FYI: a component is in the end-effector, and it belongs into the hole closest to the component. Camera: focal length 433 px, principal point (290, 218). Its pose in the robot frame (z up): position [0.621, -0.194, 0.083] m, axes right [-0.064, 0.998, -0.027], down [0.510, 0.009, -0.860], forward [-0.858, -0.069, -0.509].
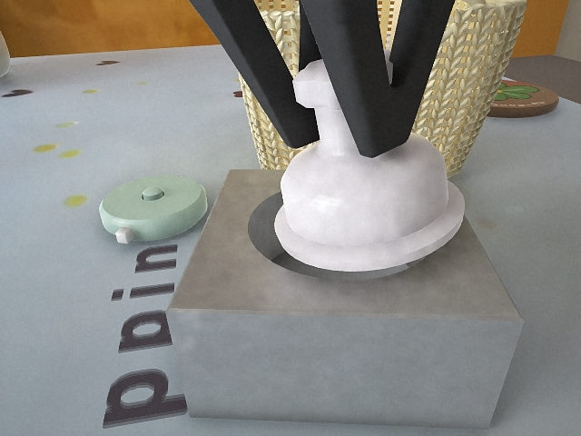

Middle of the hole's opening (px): (340, 221)
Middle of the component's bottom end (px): (366, 216)
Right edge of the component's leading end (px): (462, 205)
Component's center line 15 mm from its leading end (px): (359, 168)
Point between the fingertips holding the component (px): (344, 146)
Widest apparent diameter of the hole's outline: 189 px
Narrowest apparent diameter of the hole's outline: 99 px
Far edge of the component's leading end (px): (366, 177)
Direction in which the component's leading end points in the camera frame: [0.21, 0.86, 0.47]
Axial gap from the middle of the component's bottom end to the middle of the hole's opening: 5.8 mm
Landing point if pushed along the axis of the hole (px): (364, 232)

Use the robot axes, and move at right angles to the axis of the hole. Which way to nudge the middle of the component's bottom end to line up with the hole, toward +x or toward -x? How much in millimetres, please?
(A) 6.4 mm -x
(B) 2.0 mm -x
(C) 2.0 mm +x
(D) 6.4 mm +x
A

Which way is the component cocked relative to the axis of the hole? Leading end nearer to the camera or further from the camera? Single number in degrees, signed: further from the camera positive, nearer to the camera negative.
0

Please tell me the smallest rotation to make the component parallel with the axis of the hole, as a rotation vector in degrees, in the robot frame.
[-10, 1, 0]

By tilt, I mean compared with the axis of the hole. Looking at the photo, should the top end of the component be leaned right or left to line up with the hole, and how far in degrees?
Right, 11°

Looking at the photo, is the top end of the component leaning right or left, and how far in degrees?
Left, 11°

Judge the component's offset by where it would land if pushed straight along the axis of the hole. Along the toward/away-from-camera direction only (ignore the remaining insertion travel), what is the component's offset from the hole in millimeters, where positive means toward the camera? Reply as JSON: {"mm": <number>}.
{"mm": 5.8}

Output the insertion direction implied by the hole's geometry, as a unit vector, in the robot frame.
[0.00, 0.00, -1.00]
